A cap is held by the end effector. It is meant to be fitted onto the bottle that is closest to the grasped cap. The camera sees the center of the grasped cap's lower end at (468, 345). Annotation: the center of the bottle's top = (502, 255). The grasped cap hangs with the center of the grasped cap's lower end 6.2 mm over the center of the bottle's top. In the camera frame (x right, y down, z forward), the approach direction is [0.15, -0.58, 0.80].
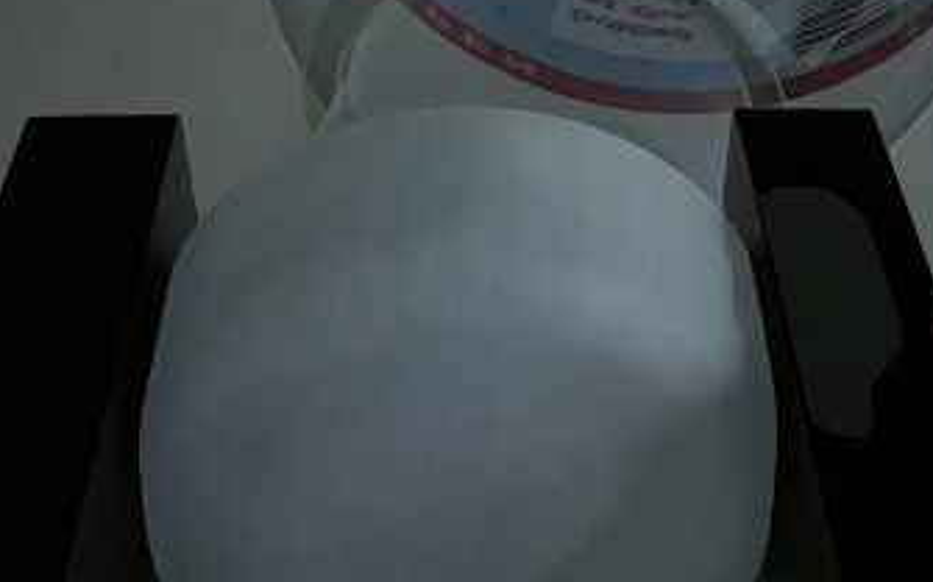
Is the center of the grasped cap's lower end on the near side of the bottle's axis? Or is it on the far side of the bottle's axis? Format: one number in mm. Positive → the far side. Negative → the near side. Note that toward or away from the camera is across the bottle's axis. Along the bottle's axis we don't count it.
0

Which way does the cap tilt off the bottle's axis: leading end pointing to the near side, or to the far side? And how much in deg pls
far side, 5.3 deg

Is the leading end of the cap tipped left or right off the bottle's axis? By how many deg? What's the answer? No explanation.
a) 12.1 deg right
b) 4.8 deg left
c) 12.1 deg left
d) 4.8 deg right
c

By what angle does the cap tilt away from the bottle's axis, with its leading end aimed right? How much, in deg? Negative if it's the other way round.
-12.1

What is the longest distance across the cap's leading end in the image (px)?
599 px

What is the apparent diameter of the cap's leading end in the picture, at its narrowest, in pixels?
442 px

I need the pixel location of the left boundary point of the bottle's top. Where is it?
(289, 186)

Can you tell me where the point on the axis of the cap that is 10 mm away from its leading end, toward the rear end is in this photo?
(466, 508)

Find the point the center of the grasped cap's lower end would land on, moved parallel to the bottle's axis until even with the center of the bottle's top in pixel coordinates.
(496, 260)
